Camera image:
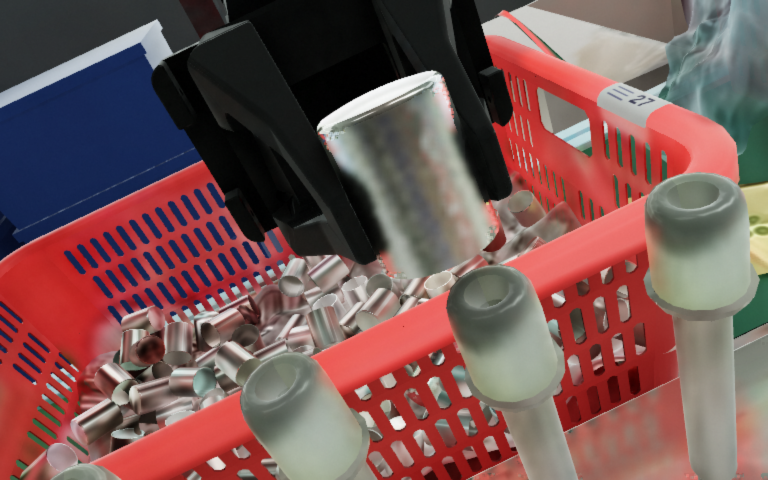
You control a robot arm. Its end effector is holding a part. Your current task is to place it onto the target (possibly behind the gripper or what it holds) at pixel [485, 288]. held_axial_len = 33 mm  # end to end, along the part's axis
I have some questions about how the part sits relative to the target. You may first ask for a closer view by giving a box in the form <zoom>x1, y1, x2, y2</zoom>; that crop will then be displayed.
<zoom>270, 50, 690, 470</zoom>
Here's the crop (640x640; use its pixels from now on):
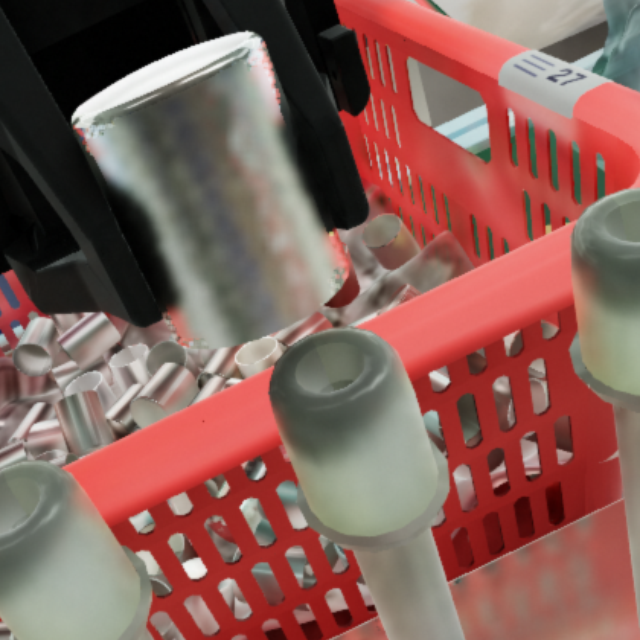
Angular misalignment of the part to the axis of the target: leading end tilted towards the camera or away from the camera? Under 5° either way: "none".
towards
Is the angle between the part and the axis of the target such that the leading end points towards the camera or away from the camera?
towards
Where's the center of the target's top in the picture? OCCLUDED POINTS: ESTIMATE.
(328, 363)
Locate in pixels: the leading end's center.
(258, 296)
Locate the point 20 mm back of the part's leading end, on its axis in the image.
(200, 162)
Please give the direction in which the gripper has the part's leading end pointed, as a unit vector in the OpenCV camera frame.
[0.40, 0.85, 0.34]
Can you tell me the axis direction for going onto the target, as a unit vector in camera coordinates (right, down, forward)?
[0.36, 0.77, 0.53]
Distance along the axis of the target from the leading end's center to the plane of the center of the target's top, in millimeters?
15.5 mm
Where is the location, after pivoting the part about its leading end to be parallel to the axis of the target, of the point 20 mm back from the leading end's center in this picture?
(207, 170)
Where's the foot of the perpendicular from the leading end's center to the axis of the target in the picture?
(297, 279)
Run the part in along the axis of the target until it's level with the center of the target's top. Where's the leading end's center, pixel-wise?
(291, 378)
